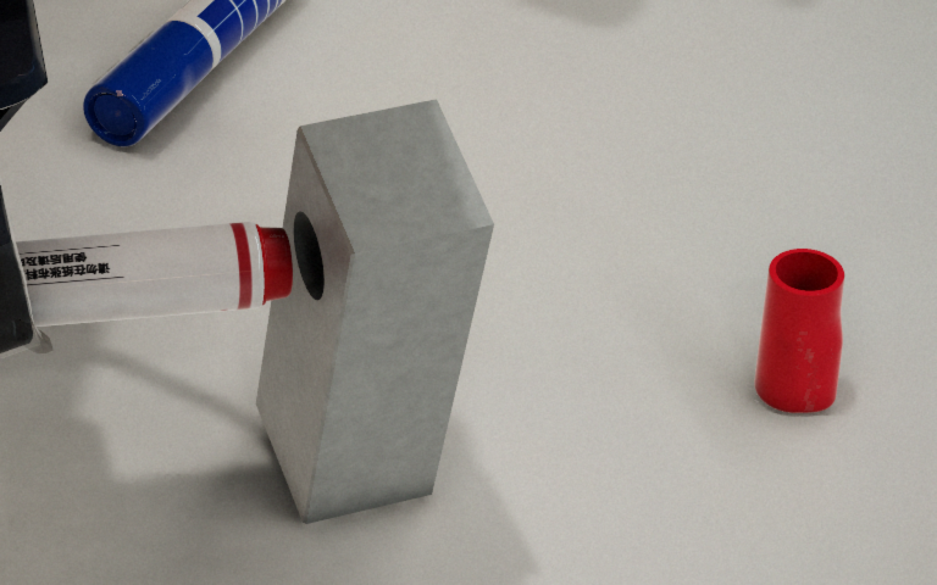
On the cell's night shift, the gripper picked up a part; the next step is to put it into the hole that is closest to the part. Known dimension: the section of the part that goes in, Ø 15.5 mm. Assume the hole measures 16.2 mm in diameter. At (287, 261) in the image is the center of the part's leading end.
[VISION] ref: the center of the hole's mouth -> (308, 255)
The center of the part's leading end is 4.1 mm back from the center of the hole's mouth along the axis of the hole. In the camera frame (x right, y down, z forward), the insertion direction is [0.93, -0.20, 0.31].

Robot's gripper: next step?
Swing the part's back end 7° down in the image and 6° closer to the camera, pivoting on its leading end. Then slide it straight in.
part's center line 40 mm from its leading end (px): (62, 279)
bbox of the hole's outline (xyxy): [293, 211, 324, 300]
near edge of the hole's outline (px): (320, 253)
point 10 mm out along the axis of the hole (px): (255, 267)
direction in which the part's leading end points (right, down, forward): [0.97, -0.08, 0.22]
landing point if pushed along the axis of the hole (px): (309, 256)
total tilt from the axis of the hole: 9°
